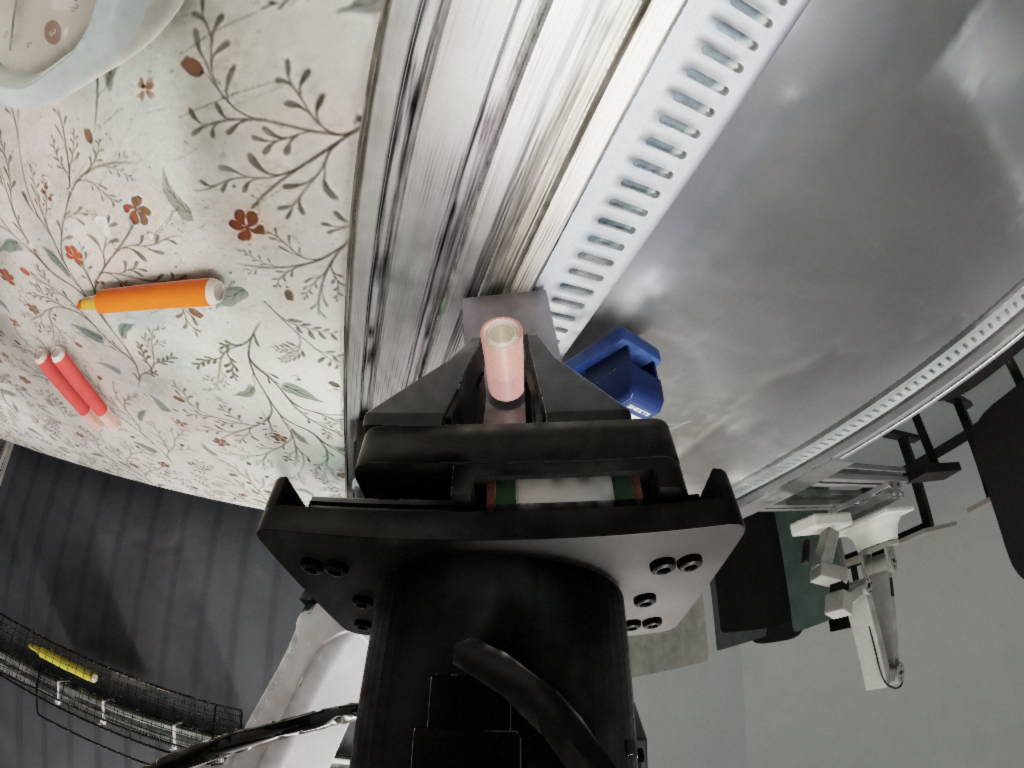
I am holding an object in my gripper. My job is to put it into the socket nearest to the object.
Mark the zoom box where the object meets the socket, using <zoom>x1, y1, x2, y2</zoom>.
<zoom>450, 310, 580, 440</zoom>
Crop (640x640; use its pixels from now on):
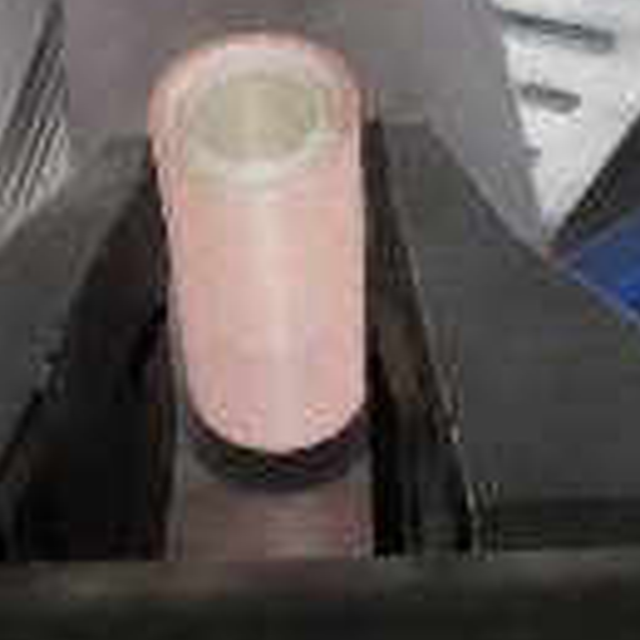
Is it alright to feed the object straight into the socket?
Yes. It's lined up and straight, so guide it straight in.
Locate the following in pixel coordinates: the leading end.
(279, 373)
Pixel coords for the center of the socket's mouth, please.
(279, 406)
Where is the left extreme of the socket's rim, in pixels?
(178, 413)
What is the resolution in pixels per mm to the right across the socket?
11.8
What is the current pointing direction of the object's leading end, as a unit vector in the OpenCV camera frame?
[0.04, 0.53, 0.85]
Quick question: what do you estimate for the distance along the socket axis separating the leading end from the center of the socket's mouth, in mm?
5 mm
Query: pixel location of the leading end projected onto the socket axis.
(277, 375)
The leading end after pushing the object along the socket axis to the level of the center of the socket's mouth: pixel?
(281, 404)
